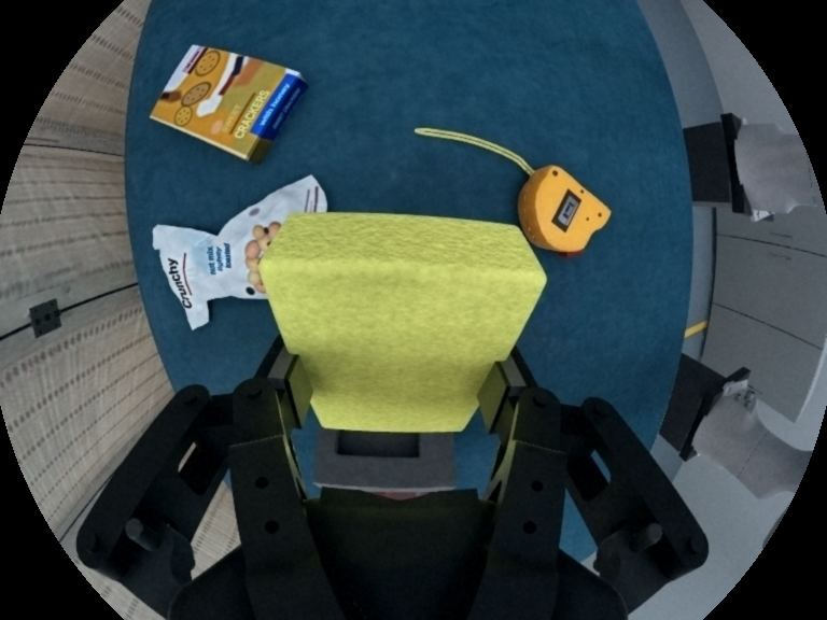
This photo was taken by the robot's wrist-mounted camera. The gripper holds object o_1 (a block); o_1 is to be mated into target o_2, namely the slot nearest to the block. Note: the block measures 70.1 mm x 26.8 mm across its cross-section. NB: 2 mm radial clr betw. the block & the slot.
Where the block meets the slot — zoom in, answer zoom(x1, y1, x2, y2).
zoom(190, 140, 650, 600)
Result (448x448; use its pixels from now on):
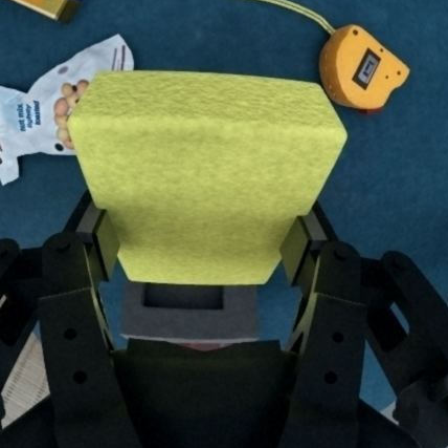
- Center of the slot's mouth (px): (183, 292)
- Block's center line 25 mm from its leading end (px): (199, 238)
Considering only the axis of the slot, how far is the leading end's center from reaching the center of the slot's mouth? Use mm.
Unclear at this size: probably 89 to 116 mm. A closer look would settle it.
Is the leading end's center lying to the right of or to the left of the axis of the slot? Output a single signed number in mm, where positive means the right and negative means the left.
10.6
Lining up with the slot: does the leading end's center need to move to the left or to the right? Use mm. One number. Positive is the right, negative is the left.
-10.6
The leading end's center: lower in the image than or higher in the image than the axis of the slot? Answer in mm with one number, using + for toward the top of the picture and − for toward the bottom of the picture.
-15.6
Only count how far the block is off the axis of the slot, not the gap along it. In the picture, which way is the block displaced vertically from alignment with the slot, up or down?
Down
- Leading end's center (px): (197, 262)
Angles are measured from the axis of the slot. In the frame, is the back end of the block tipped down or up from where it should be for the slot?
up
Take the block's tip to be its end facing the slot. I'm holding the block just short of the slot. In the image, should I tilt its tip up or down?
Up
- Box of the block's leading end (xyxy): [128, 237, 266, 284]
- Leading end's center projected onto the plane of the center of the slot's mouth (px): (194, 309)
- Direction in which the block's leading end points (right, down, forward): [-0.09, 0.69, 0.71]
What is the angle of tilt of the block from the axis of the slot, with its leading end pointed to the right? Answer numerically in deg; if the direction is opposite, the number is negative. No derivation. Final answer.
0
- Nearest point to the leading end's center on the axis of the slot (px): (179, 234)
